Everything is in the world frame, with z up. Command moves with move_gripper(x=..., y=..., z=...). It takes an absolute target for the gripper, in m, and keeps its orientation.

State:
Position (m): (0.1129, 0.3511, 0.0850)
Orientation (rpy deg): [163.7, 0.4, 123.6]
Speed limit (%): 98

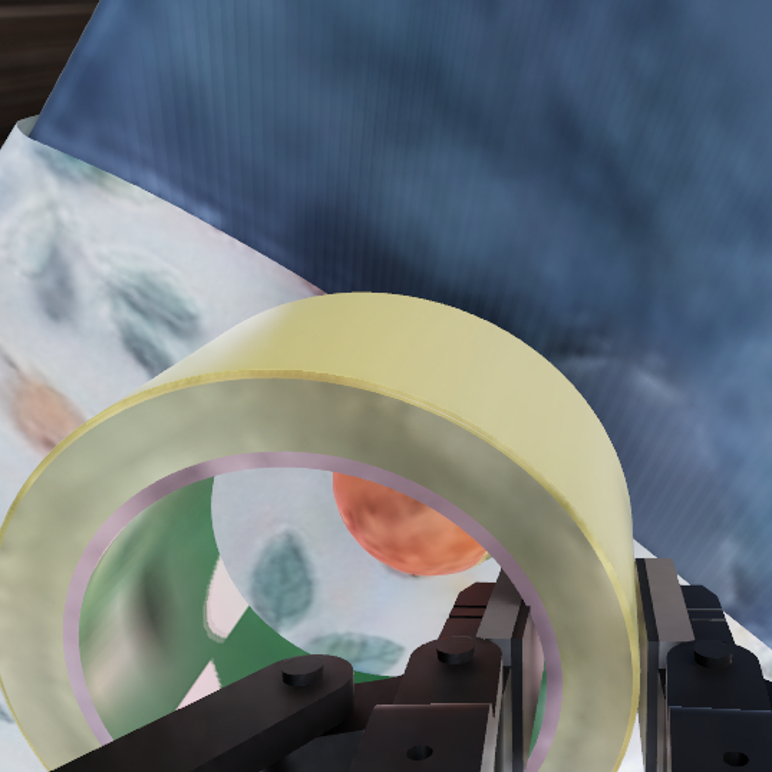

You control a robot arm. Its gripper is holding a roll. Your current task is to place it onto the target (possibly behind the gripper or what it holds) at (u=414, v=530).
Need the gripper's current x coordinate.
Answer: 0.1129

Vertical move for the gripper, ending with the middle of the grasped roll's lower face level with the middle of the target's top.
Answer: move_gripper(x=0.1129, y=0.3511, z=0.0785)

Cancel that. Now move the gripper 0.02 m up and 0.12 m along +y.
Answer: move_gripper(x=0.1129, y=0.4711, z=0.1050)
